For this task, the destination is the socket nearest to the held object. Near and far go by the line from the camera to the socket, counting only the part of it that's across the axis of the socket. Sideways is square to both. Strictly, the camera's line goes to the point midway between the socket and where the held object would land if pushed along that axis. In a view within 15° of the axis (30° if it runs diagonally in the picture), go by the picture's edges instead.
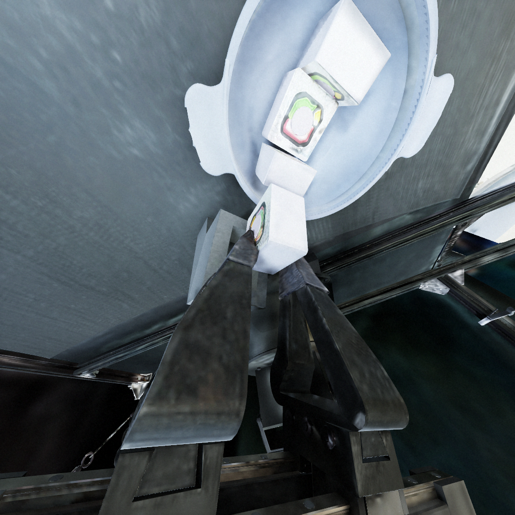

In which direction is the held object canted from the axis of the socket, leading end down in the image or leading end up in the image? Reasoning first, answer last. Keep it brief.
Leading end at [259, 246]
30 mm back along its center line: [281, 222]
If it were straight, that would be at [286, 225]
The difference has a component of 5.0 px up in the image
At about 1.79 px/mm, that's 5.0 / 1.79 = 2.8 mm
Its tail end leans asin(2.8 / 30) = 5° that way, so its leading end points down in the image
Answer: Down
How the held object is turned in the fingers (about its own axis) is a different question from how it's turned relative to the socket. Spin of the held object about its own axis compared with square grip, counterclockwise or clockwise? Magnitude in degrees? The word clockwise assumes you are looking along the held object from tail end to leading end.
Counterclockwise, 4 deg
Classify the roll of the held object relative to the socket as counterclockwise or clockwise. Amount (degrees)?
Counterclockwise, 1 deg
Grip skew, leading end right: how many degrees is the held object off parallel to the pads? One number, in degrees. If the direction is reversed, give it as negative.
+1
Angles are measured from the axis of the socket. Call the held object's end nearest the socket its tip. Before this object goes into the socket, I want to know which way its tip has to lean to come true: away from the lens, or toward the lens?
Toward the lens
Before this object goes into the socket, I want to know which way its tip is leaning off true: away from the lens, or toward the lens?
Away from the lens
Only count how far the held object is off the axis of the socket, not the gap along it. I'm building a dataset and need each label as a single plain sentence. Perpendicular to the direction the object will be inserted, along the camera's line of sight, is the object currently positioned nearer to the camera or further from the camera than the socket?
It is positioned further from the camera.
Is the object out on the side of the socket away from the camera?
Yes
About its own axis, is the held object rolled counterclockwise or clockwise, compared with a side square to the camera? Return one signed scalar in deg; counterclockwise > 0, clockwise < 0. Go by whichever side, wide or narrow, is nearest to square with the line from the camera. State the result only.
+33
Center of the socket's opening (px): [244, 255]
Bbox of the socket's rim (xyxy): [221, 225, 261, 288]
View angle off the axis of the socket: 35 deg
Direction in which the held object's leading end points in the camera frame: [-0.41, 0.38, 0.83]
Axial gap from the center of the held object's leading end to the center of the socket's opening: 6.1 mm
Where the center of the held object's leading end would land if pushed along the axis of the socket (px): [255, 249]
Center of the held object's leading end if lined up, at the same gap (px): [248, 252]
